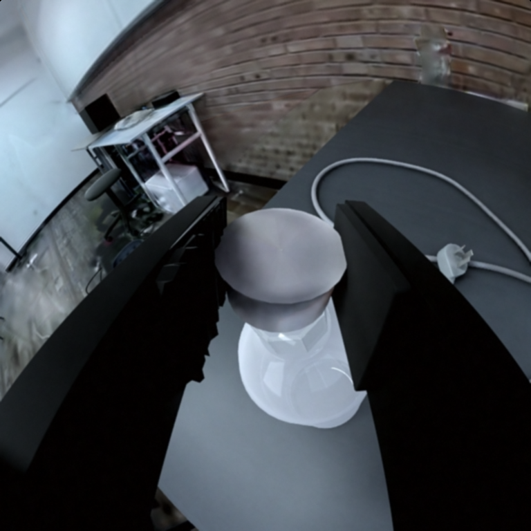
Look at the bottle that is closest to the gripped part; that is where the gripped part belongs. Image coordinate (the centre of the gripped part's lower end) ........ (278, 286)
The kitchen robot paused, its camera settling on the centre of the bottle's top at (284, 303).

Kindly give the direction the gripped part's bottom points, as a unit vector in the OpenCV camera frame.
[0.00, 0.67, 0.74]
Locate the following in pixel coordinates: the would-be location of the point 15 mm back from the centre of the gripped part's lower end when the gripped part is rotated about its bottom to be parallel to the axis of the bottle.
(264, 255)
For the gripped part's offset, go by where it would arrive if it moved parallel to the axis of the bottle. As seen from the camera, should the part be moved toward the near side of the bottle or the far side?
near
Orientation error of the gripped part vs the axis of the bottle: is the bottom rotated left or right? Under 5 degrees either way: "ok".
left
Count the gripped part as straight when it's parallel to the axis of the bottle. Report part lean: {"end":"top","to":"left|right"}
{"end":"top","to":"right"}
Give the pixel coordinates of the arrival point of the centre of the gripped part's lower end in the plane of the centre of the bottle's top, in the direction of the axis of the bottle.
(282, 295)
